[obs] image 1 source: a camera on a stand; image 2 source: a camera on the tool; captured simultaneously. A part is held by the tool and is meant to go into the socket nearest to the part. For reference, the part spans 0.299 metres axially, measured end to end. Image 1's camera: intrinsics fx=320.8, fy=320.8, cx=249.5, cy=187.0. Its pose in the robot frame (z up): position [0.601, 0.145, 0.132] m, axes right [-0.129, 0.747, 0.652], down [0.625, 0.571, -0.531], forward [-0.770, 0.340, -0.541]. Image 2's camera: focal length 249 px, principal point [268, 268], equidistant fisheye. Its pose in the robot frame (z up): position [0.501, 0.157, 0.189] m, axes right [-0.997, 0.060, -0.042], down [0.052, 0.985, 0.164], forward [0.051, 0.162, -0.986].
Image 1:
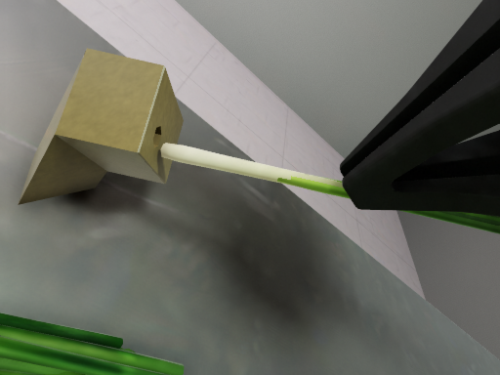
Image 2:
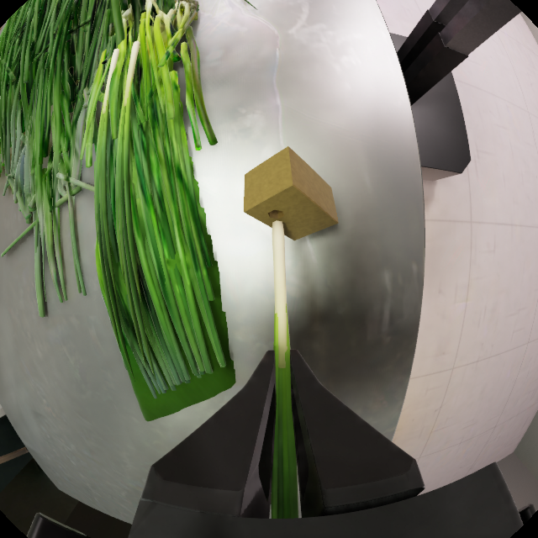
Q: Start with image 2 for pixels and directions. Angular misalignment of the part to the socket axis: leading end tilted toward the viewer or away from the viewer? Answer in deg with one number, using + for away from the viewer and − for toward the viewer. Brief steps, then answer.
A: If it were straight, the part would be seen about 58° from end-on
It's seen about 57° from end-on
Its rear end leans 58 - 57 = 1° toward the viewer, so its leading end points away from the viewer
Answer: 1
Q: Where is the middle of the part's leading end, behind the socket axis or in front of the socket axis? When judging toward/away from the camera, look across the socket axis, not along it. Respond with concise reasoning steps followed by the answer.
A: Image 2: leading end at [277, 221], socket at [276, 214]
Image 1: leading end at [160, 149], socket at [157, 136]
Let g be the gap along the axis, d the offset away from image 2's camera, and s the offset to the right in image 2
s ≈ 0.6 mm
In image 2 it looks 3.9 mm out along the axis: 0.83 g + 0.56 d = 3.9
In image 1 it looks 4.3 mm across the axis (down is positive): 0.83 d - 0.56 s = 4.3
Solving: g = 0.9 mm, d = 5.6 mm
Answer: behind
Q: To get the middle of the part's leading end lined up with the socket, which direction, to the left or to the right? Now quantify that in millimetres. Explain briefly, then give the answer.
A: Leading end at [277, 221], socket at [276, 214]
Gap along the axis ≈ 1.0 mm
Pushed straight in, it lands at [277, 220]
Its miss has a component of 1.1 px to the right
Scale that way ≈ 1.85 px/mm
Offset = 1.1 / 1.85 = 0.6 mm
Answer: left, 0.6 mm
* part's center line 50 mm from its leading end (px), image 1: [288, 177]
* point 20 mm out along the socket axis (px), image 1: [210, 148]
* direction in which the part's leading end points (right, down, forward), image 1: [-0.98, -0.21, 0.00]
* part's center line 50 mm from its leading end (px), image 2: [281, 311]
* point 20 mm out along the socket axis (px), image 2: [277, 247]
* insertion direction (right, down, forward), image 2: [-0.03, -0.93, 0.37]
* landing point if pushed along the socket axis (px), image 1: [158, 148]
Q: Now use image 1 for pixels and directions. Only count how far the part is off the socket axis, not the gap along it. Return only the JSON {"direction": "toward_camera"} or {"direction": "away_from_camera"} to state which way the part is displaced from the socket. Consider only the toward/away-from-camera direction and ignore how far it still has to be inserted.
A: {"direction": "away_from_camera"}
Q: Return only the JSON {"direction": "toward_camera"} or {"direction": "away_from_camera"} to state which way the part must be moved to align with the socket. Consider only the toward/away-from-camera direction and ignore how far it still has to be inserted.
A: {"direction": "toward_camera"}
